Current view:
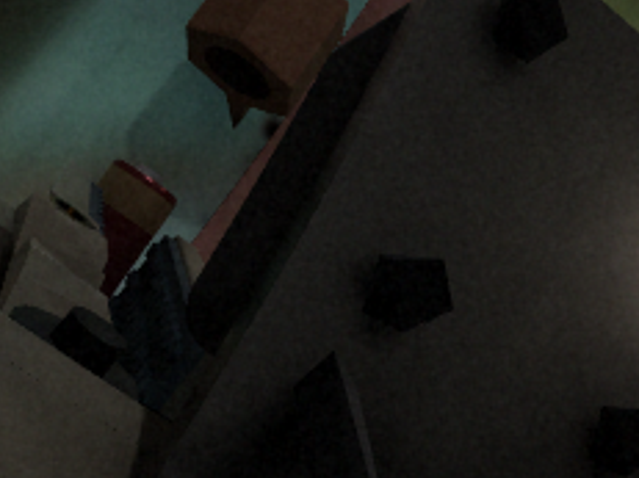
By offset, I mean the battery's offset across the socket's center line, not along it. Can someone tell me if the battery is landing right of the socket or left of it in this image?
It's landing left of it.

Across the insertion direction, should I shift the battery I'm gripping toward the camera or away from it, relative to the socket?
I should shift it toward the camera.

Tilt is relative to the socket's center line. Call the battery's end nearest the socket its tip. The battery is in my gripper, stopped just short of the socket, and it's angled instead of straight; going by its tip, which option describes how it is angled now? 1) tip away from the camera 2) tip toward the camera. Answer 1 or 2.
2
